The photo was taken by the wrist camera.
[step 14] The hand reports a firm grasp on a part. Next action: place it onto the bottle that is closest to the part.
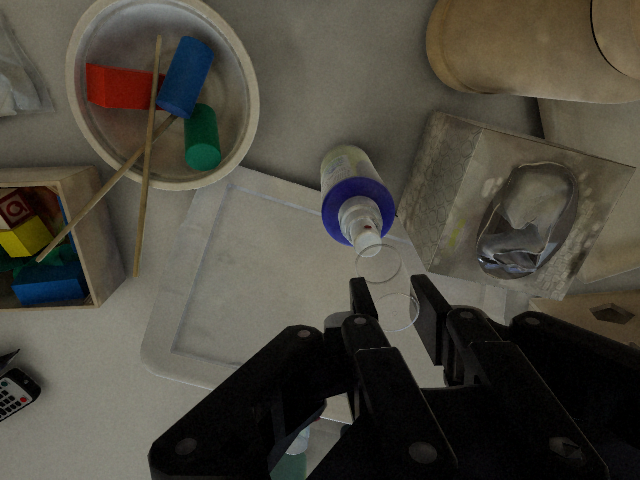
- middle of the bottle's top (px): (367, 244)
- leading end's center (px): (378, 264)
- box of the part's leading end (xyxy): [354, 243, 401, 283]
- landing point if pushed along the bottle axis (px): (370, 240)
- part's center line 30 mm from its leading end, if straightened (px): (388, 296)
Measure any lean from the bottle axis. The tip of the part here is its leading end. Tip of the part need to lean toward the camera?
No
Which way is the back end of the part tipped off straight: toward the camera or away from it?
The back end is tipped away from the camera.
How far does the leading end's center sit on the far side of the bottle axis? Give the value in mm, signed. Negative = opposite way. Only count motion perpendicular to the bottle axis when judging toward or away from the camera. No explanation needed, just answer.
-2
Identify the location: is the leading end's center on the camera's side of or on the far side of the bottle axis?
camera's side
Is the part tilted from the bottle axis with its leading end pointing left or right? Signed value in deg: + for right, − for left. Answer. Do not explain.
0
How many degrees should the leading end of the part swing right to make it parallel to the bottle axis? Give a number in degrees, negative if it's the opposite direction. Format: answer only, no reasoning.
0
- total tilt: 6°
